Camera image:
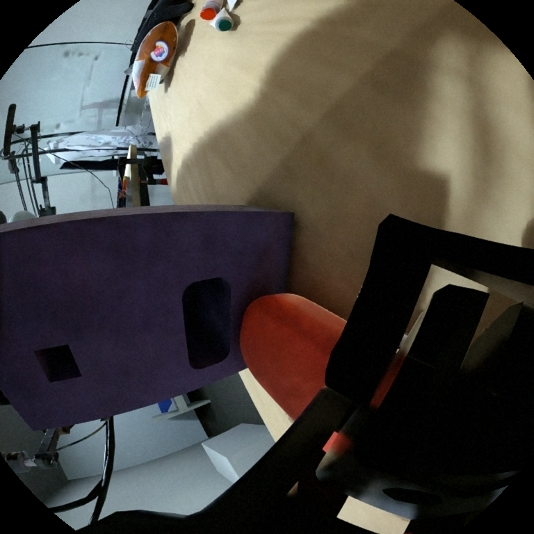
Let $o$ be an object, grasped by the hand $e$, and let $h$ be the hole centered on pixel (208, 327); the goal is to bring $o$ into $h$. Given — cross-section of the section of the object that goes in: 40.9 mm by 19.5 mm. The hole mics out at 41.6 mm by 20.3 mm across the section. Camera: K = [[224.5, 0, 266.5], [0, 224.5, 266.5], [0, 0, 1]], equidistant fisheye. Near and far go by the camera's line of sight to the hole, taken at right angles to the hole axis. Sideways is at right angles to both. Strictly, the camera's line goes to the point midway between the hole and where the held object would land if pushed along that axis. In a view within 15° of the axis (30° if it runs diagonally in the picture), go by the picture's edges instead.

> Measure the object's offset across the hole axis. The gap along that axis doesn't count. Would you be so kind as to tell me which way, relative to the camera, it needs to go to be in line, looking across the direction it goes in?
Toward the camera

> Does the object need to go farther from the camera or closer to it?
Closer to the camera, by 15.2 mm.

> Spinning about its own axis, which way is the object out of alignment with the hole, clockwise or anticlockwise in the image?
It's out clockwise.

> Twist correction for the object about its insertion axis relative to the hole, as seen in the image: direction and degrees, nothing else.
counterclockwise 7°

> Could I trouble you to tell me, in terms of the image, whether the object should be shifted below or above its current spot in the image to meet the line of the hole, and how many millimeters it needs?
Below, 15.5 mm

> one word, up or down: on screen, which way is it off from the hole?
up

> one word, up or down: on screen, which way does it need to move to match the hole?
down

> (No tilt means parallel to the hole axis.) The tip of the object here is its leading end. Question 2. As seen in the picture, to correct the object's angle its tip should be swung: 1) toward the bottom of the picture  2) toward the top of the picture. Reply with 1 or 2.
1

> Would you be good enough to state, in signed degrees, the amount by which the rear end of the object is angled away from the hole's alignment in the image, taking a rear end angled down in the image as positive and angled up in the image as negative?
+4°

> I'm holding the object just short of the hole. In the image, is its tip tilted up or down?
Up
